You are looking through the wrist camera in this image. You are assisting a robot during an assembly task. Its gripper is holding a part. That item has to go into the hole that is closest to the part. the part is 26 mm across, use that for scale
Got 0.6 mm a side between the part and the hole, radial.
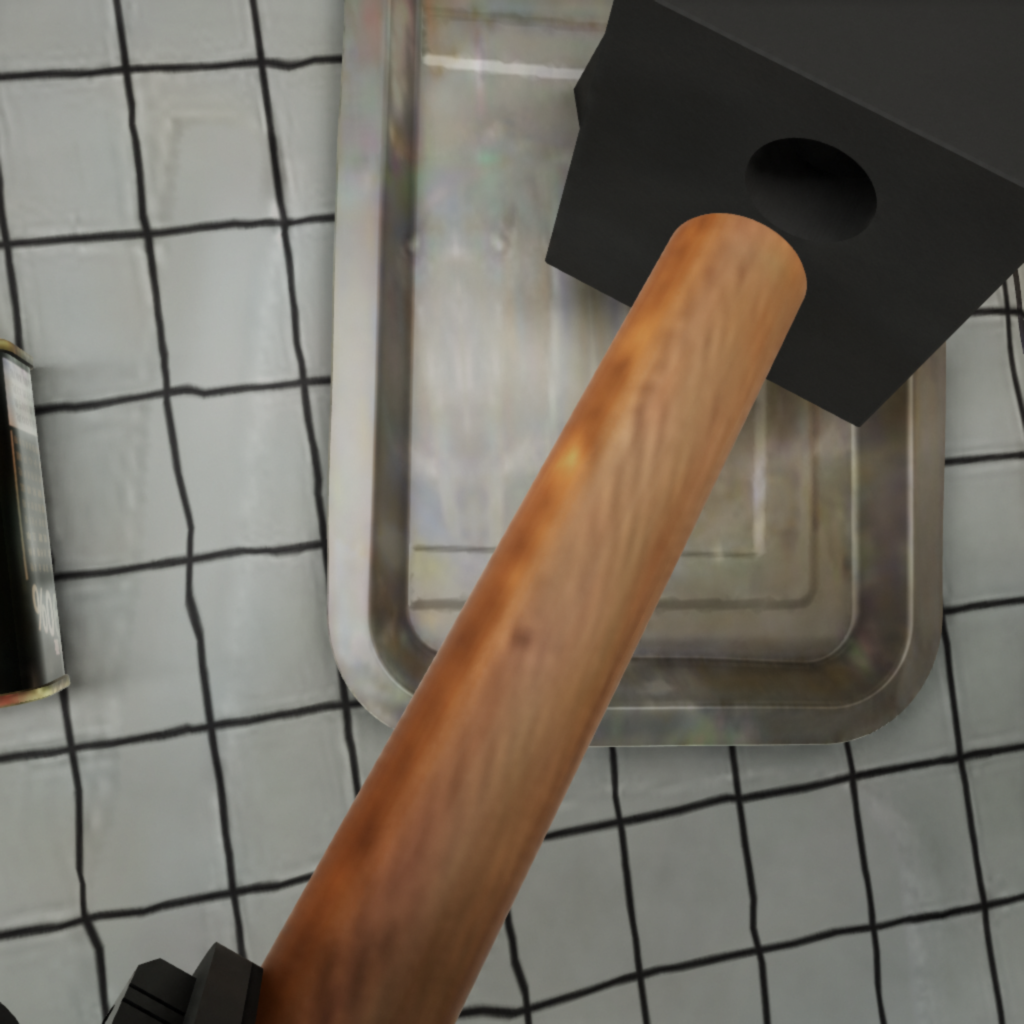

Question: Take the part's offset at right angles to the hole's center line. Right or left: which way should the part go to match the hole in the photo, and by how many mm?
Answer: Right, 5.3 mm

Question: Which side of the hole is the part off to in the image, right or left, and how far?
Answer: Left, 5.3 mm

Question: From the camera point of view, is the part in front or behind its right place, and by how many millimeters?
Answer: In front, 12.9 mm

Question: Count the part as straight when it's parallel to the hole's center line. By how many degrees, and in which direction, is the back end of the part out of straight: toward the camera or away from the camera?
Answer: 3.9°, toward the camera

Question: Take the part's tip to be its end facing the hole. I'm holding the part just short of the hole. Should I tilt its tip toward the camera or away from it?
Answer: Toward the camera.

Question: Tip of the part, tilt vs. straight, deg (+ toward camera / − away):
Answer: -3.9°
